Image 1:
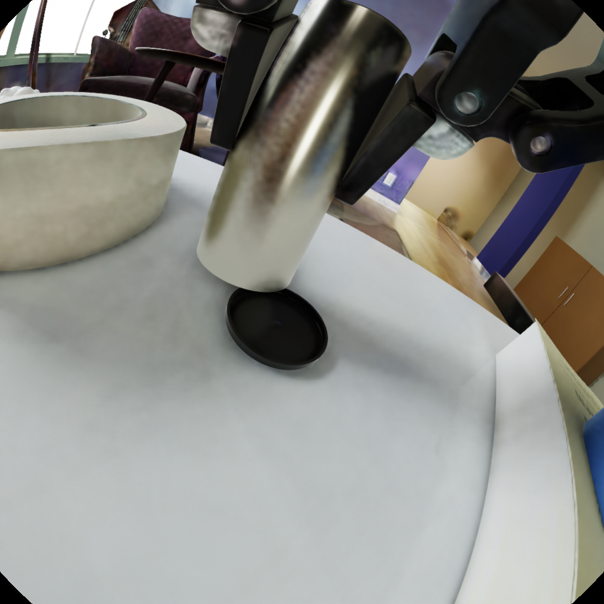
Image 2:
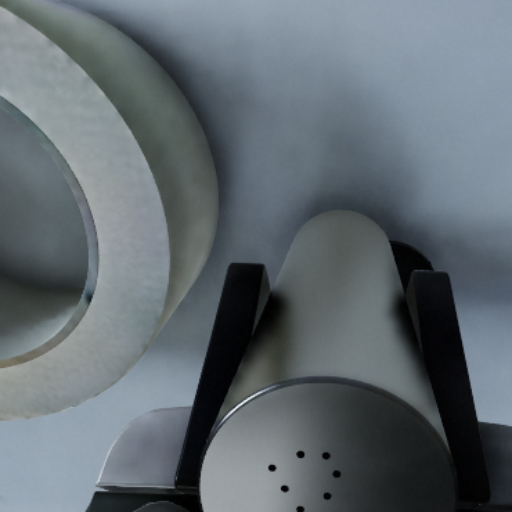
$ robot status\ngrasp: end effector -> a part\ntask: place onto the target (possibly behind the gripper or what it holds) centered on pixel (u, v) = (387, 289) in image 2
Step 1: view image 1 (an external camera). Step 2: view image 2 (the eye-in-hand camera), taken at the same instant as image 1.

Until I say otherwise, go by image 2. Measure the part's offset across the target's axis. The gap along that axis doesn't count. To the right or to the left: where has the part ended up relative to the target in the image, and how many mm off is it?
To the left, 14.3 mm

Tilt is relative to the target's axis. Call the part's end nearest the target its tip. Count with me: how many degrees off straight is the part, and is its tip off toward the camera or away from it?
6 degrees, away from the camera.

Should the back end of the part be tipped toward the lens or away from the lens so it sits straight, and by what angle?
Away from the lens, 6°

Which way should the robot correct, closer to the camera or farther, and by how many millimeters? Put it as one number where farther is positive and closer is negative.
+14.7 mm
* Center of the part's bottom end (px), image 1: (245,261)
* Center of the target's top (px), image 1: (280,319)
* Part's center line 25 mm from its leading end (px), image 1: (275,188)
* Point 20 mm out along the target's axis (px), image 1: (309,268)
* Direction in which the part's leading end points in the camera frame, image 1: [-0.42, 0.76, 0.49]
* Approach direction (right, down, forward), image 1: [-0.42, 0.70, 0.58]
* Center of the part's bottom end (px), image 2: (340,259)
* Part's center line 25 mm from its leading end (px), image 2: (338,296)
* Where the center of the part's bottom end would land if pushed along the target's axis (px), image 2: (341,250)
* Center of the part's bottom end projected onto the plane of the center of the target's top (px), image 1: (239,276)
